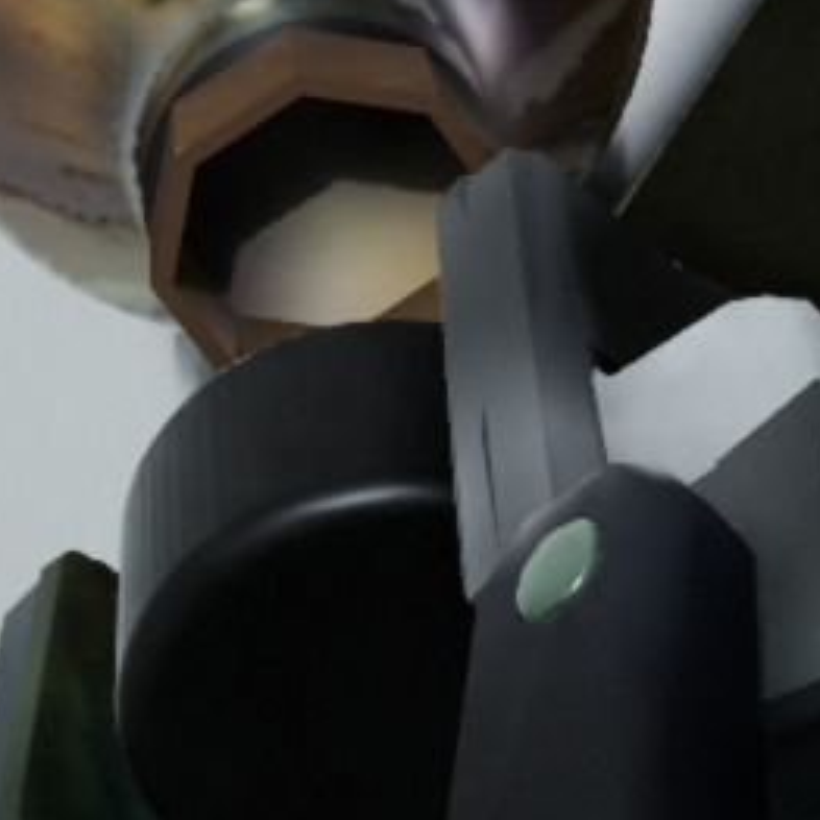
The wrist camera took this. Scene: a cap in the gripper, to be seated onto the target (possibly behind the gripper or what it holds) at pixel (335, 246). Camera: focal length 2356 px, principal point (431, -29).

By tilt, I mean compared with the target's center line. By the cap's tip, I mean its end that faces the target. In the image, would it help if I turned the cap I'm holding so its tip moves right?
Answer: No

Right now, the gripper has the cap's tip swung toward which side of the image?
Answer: Right

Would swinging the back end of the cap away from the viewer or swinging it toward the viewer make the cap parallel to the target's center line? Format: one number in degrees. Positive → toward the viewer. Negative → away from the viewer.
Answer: +7

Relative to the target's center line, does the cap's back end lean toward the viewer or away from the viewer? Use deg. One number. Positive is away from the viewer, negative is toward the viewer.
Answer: +7

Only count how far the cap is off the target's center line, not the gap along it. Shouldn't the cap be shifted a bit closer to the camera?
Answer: Yes
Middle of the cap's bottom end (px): (385, 537)
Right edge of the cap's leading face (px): (645, 492)
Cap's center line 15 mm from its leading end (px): (400, 718)
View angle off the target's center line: 24 deg
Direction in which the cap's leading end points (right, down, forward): [-0.07, -0.42, 0.90]
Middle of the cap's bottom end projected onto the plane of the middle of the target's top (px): (346, 347)
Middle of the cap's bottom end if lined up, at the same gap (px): (373, 422)
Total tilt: 8 deg
